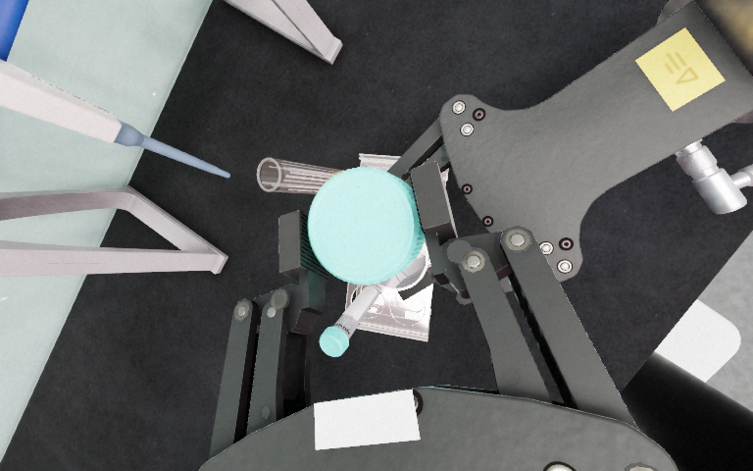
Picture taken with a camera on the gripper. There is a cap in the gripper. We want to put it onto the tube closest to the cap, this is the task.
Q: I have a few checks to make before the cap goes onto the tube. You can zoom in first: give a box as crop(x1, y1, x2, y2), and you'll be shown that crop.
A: crop(260, 90, 510, 340)
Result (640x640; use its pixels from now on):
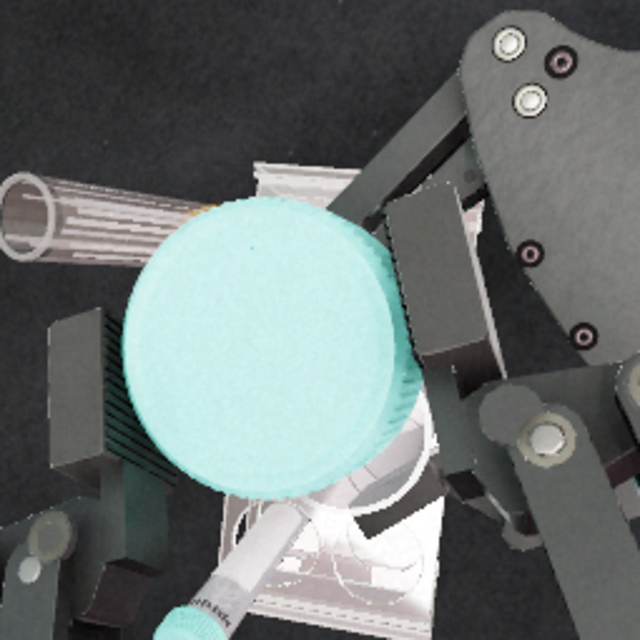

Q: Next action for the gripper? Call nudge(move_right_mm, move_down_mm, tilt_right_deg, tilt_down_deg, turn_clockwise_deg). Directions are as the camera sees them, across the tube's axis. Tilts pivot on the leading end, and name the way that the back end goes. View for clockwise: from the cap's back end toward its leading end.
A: nudge(2.7, 13.9, 4, 0, 0)

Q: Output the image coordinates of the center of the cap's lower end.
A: (289, 348)

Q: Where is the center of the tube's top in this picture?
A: (345, 430)

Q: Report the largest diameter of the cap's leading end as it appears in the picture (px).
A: 275 px

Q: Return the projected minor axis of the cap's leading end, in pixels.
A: 262 px

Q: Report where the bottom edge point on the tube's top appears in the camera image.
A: (345, 516)

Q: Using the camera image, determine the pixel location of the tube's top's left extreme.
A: (261, 428)

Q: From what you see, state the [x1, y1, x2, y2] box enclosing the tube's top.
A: [262, 345, 430, 516]

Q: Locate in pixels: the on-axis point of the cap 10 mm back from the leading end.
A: (264, 349)

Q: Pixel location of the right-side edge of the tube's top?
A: (432, 432)

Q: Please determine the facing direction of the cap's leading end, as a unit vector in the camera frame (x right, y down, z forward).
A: [0.27, -0.04, 0.96]

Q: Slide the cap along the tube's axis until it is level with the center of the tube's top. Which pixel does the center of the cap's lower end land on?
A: (329, 345)

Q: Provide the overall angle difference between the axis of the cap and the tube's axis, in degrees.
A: 4 degrees
